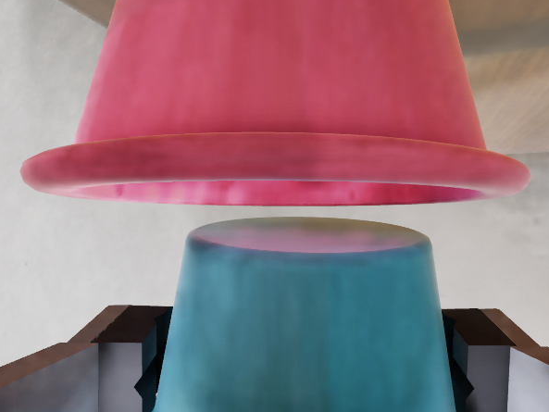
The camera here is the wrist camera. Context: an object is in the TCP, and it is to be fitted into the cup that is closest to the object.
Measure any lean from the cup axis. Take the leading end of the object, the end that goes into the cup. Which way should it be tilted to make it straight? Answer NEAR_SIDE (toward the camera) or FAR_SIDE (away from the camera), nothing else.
FAR_SIDE
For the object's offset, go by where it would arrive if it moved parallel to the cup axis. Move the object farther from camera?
No
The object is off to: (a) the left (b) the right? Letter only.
b
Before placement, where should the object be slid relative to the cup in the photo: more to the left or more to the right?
It should be slid more to the left.
